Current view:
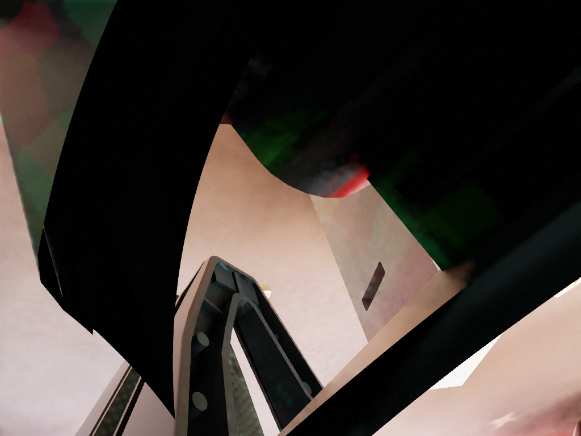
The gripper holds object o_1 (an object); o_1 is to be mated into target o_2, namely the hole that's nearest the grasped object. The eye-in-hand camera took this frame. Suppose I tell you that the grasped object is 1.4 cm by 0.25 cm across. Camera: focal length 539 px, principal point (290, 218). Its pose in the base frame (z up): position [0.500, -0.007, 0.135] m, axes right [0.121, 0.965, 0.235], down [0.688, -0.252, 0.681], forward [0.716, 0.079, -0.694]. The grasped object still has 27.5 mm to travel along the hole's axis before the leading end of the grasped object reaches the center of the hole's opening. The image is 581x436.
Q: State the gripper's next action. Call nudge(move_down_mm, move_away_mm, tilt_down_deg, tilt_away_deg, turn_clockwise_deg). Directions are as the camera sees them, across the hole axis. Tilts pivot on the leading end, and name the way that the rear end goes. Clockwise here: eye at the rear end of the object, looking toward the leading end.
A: nudge(0.5, 0.7, -4, 3, -3)

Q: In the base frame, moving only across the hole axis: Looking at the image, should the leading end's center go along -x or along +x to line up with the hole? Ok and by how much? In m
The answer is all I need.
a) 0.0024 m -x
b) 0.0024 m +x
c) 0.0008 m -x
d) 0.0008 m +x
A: d

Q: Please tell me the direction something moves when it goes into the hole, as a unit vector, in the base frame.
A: [0.33, 0.94, 0.00]

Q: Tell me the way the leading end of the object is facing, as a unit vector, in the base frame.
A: [0.33, 0.94, -0.08]

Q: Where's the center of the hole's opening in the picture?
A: (373, 287)

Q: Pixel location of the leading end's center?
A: (269, 290)

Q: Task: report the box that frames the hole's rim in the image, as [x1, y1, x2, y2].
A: [362, 263, 384, 309]

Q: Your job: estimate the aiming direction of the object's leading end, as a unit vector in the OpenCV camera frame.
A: [0.93, -0.06, 0.37]

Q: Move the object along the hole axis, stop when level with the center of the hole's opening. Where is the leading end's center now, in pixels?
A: (374, 285)

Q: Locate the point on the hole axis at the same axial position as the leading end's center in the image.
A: (269, 293)

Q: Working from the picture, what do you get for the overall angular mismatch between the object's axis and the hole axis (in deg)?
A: 4.7
